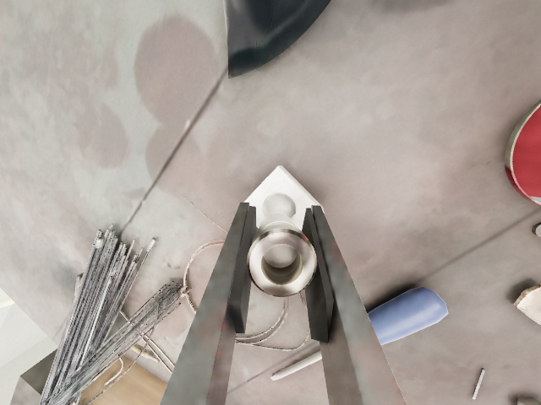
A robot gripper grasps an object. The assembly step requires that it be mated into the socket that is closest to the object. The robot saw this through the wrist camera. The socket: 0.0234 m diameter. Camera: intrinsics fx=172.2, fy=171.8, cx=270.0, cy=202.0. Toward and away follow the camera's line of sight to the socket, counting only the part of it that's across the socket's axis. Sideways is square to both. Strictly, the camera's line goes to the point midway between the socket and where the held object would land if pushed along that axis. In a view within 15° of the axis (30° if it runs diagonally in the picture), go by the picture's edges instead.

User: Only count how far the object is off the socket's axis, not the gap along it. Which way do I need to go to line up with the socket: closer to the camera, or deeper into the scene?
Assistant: Closer to the camera.
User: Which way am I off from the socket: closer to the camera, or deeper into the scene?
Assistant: Deeper into the scene.
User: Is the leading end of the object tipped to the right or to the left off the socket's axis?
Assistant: left
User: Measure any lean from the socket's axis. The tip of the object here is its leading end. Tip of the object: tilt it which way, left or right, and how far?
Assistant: 6° to the right
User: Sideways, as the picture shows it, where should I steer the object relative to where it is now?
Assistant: Further left
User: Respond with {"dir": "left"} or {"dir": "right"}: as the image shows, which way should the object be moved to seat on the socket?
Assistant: {"dir": "left"}
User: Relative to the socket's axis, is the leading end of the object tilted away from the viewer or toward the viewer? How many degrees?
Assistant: away, 14°
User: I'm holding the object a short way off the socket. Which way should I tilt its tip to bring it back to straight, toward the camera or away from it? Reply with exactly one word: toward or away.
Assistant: toward
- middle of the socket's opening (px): (278, 209)
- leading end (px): (277, 231)
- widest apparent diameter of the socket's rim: 34 px
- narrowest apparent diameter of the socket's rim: 32 px
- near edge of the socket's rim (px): (286, 194)
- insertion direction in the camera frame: [0.22, -0.22, 0.95]
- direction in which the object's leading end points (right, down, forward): [0.00, -0.05, 1.00]
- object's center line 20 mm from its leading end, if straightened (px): (269, 248)
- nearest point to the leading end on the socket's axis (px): (271, 220)
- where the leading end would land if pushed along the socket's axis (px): (283, 218)
